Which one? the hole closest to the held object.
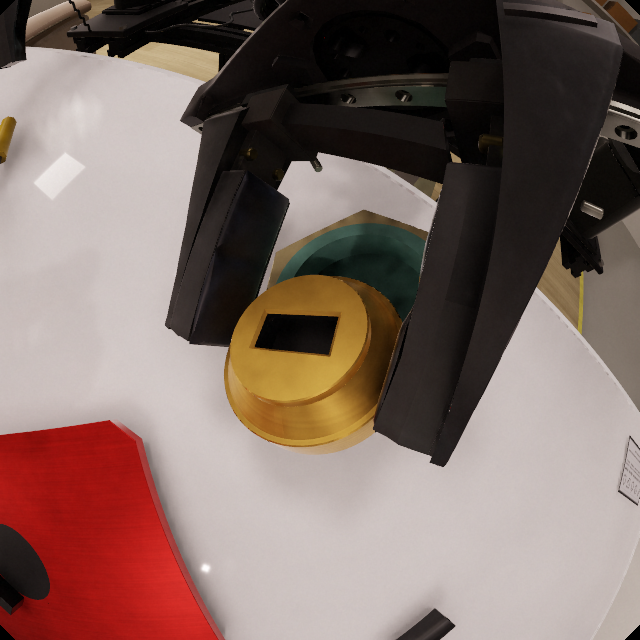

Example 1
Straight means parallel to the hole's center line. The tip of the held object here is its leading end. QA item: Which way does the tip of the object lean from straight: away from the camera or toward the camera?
The tip leans 8° toward the camera.
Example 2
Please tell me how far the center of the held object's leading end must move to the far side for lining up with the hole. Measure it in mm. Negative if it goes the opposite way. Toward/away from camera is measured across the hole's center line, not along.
20
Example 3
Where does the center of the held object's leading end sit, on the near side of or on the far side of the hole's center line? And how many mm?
20 mm to the near side
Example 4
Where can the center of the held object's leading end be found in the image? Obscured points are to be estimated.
(319, 367)
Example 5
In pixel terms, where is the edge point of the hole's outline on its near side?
(391, 354)
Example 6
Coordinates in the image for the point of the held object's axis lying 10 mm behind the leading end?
(305, 347)
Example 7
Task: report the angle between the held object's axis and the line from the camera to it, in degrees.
31
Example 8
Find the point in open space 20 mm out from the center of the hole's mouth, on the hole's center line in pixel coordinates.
(346, 245)
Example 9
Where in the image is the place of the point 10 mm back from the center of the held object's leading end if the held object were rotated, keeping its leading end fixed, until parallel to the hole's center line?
(307, 352)
